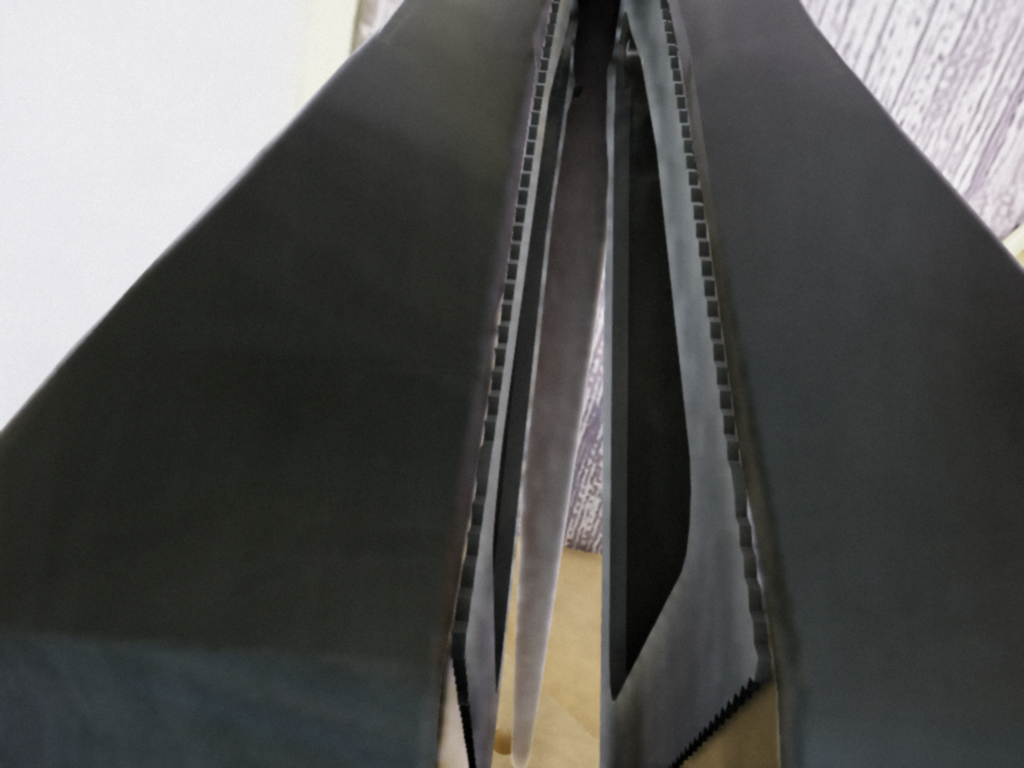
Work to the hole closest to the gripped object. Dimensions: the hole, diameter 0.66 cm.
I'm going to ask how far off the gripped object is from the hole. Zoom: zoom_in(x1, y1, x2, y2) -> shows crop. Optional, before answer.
zoom_in(440, 638, 570, 768)
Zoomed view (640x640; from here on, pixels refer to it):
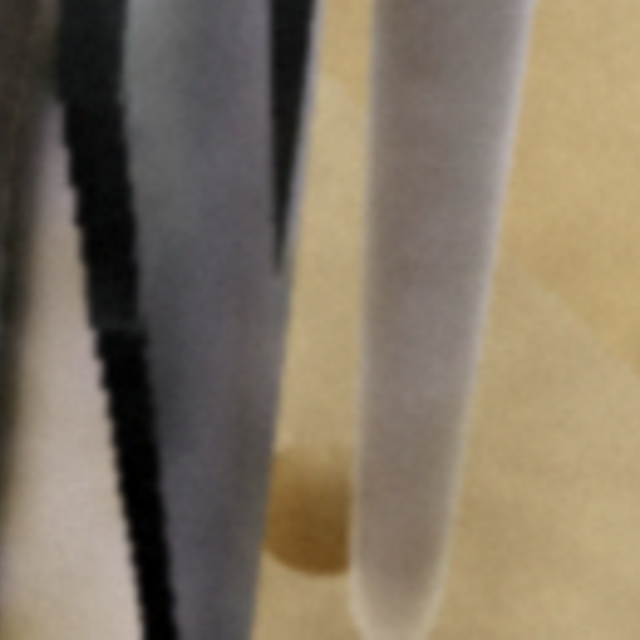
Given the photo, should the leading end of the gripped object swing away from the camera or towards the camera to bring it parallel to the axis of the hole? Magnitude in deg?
12 degrees towards
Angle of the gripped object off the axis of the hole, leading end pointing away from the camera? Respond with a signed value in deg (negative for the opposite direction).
12
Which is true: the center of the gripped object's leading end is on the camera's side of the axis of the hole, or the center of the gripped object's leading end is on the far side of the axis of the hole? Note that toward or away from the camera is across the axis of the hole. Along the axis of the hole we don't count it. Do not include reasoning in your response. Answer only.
camera's side
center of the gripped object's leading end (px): (394, 609)
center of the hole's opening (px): (322, 507)
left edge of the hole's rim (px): (246, 501)
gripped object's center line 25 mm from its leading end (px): (415, 392)
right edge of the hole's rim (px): (398, 513)
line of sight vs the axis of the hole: 31 degrees
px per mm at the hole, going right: 23.0
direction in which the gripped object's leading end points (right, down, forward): [-0.03, 0.58, 0.81]
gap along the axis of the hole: 8 mm
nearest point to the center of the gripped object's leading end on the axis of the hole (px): (329, 411)
